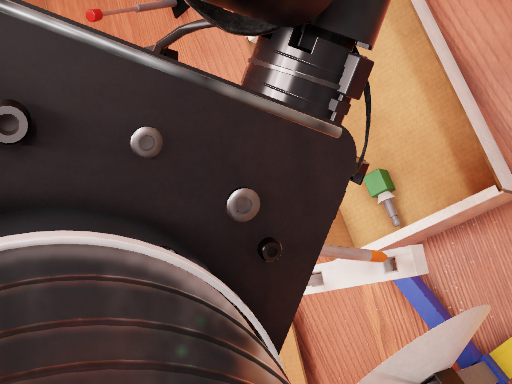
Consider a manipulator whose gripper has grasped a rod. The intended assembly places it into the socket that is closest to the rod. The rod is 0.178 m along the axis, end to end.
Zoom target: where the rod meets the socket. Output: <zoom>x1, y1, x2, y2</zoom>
<zoom>330, 210, 430, 310</zoom>
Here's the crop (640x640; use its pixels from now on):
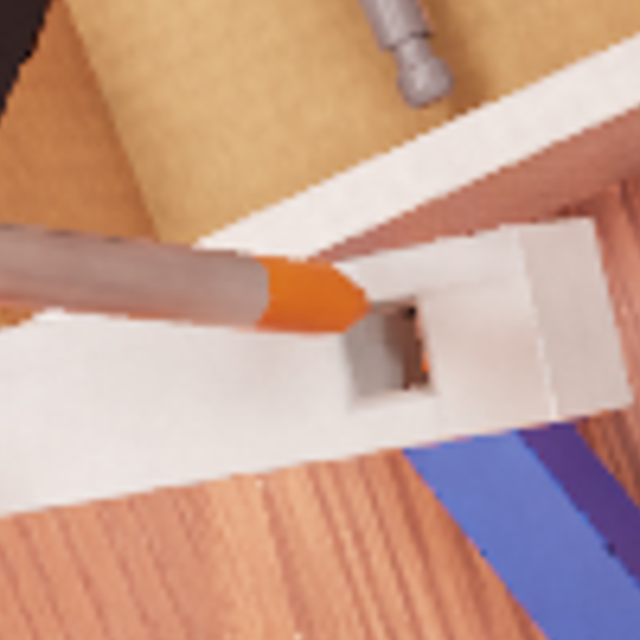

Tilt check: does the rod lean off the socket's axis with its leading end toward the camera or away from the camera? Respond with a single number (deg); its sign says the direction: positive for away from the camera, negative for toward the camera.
-8

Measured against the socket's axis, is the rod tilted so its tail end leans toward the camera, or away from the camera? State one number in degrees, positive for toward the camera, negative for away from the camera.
-8

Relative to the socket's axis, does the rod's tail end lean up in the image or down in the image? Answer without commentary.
Up
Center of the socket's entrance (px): (381,353)
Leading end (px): (355,303)
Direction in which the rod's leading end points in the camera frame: [0.71, 0.14, 0.69]
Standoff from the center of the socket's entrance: 0.43 cm
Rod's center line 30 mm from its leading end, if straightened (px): (152,318)
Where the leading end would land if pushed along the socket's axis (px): (382,302)
